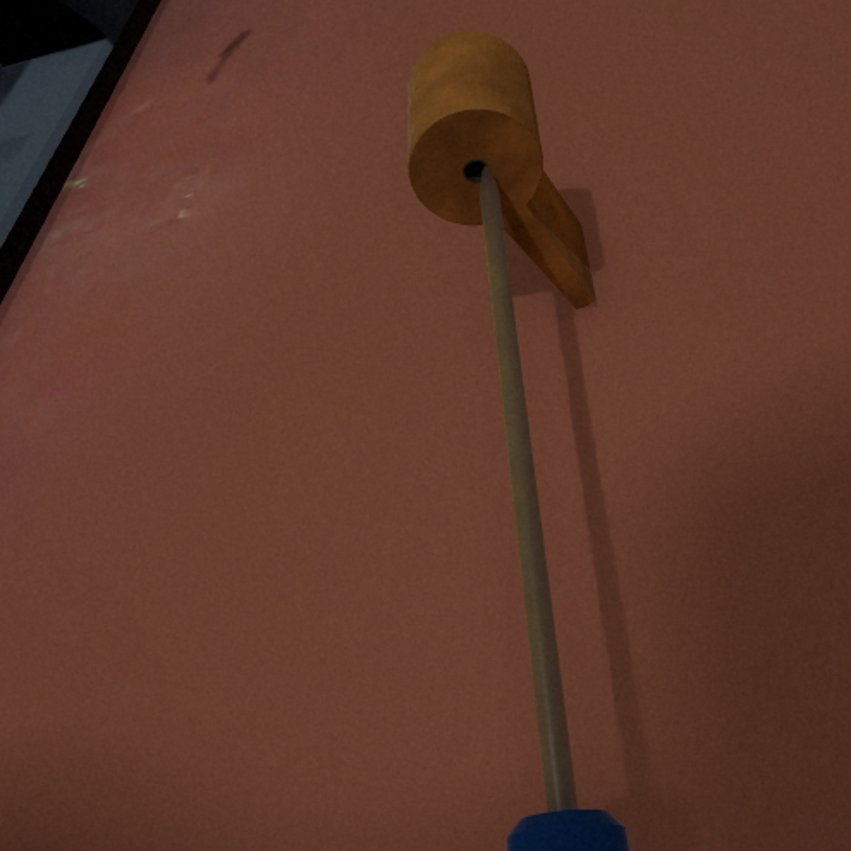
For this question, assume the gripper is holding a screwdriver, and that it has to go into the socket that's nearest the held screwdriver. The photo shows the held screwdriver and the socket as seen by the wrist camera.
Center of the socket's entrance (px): (476, 171)
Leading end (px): (486, 169)
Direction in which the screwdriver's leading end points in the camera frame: [-0.07, -0.85, 0.53]
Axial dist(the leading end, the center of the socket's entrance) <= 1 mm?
Yes
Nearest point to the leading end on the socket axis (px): (476, 171)
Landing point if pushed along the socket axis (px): (486, 168)
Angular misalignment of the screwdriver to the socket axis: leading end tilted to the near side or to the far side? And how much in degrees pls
Near side, 3°
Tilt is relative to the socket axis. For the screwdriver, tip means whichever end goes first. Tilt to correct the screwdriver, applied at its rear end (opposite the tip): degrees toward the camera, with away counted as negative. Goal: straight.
3°
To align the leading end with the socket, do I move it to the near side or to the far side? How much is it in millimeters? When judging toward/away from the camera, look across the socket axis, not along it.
0 mm
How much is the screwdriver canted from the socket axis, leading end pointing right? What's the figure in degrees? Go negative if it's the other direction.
-1
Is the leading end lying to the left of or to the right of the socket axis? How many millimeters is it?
Right, 2 mm
